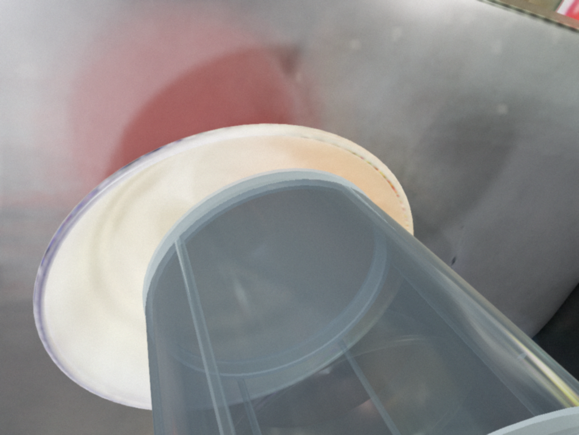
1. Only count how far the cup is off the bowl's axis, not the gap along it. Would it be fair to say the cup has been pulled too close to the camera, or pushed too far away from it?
pulled
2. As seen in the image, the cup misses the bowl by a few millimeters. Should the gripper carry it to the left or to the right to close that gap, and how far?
To the left, 16.5 mm
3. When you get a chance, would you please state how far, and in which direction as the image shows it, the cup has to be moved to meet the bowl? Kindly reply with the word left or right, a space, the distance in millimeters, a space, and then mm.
left 16.5 mm
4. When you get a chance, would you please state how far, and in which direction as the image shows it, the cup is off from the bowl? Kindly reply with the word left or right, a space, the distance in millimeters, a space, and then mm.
right 16.5 mm
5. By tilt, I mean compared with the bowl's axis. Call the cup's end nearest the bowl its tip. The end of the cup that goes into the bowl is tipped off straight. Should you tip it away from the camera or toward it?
toward
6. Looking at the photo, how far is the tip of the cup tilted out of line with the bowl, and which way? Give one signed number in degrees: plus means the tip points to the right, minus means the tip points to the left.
-3.1°
